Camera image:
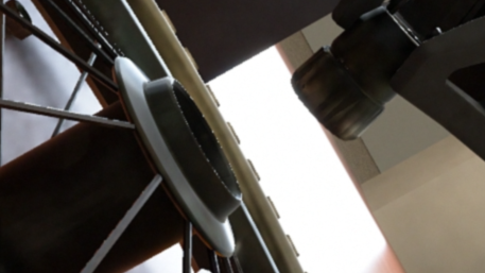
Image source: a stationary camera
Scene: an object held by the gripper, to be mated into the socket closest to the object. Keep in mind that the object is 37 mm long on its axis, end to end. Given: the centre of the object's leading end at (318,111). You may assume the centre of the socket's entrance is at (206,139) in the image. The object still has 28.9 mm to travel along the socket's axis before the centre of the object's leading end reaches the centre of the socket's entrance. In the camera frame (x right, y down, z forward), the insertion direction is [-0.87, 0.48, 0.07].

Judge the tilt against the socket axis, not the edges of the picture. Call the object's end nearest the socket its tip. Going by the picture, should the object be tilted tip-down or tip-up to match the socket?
tip-up
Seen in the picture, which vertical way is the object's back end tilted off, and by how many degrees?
Up, 14°
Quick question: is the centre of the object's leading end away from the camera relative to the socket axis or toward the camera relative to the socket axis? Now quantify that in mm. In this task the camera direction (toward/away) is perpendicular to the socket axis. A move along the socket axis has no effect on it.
1.0 mm away
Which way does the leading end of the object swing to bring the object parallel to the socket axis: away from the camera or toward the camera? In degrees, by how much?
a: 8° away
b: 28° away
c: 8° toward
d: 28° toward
c
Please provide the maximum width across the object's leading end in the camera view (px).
88
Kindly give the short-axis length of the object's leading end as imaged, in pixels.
15
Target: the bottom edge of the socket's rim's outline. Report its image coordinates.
(239,196)
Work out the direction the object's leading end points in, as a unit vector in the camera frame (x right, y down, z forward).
[-0.72, 0.66, 0.21]
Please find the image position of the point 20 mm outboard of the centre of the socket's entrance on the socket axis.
(273,102)
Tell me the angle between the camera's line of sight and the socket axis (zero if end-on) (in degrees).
82
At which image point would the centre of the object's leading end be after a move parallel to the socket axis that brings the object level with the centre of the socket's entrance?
(221,165)
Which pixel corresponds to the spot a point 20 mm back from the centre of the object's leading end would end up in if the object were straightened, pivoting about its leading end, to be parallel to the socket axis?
(385,74)
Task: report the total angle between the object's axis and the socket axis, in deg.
16
